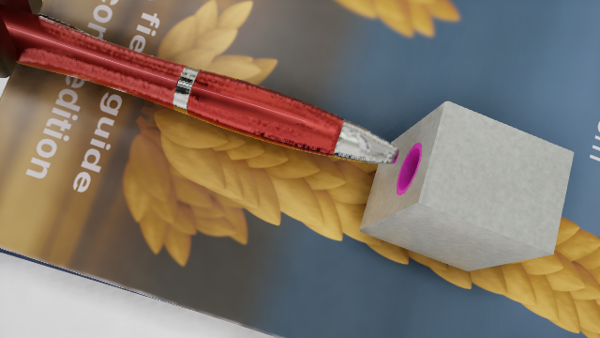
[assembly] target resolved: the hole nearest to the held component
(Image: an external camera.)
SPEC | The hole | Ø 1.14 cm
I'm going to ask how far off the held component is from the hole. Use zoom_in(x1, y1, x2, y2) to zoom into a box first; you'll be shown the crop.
zoom_in(280, 70, 480, 270)
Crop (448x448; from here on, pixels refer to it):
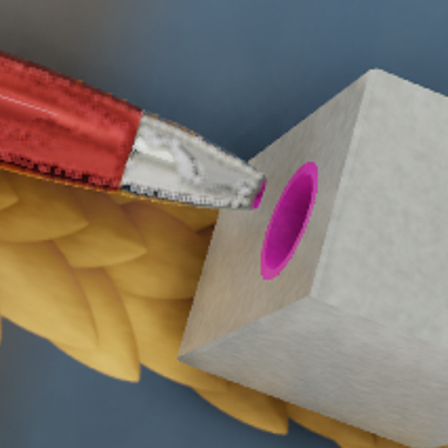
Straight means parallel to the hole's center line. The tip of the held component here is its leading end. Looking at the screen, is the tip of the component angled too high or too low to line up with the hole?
Too high
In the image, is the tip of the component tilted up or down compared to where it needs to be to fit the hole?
up
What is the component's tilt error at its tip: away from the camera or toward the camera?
The tip is off by 10° toward the camera.
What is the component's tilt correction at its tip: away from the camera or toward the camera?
The tip needs 10° away from the camera.
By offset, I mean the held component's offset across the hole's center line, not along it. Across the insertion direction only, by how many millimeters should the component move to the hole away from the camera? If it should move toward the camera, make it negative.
-2.9 mm
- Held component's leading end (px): (262, 193)
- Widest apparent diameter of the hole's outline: 104 px
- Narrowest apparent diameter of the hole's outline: 30 px
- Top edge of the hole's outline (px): (307, 172)
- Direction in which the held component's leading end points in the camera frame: [0.95, 0.31, -0.04]
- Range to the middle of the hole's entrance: 17.1 cm
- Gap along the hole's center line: 3.1 mm
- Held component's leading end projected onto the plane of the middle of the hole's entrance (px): (287, 203)
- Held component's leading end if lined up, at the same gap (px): (262, 210)
